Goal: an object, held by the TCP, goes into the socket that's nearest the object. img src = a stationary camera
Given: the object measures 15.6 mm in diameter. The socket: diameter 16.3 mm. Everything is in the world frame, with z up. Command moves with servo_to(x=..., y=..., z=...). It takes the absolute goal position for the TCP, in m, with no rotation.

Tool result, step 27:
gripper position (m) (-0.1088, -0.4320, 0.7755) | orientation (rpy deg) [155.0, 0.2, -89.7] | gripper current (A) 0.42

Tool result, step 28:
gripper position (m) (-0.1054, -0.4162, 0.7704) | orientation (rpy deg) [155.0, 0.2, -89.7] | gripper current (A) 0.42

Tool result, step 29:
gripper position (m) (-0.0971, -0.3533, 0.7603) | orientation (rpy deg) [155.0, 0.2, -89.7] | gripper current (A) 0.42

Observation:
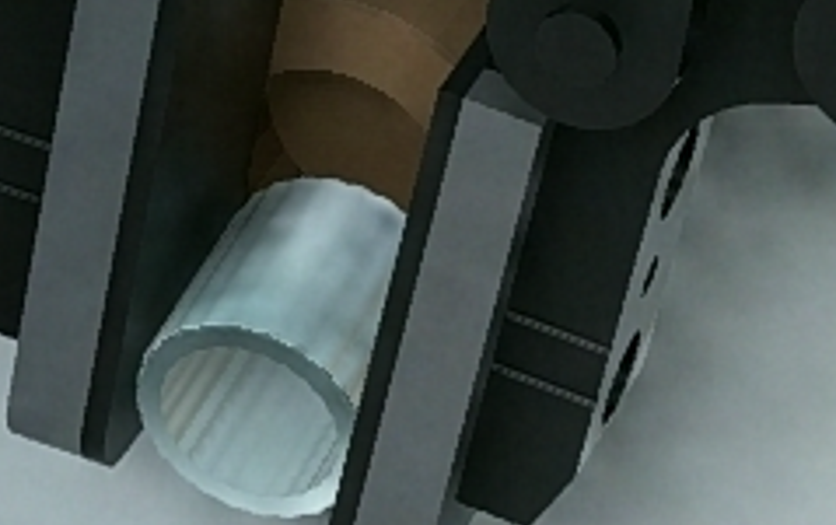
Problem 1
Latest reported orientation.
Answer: [155.0, 0.2, -89.7]

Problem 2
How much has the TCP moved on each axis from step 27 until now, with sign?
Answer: (0.0117, 0.0787, -0.0152)

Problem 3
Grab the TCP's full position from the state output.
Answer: (-0.0971, -0.3533, 0.7603)
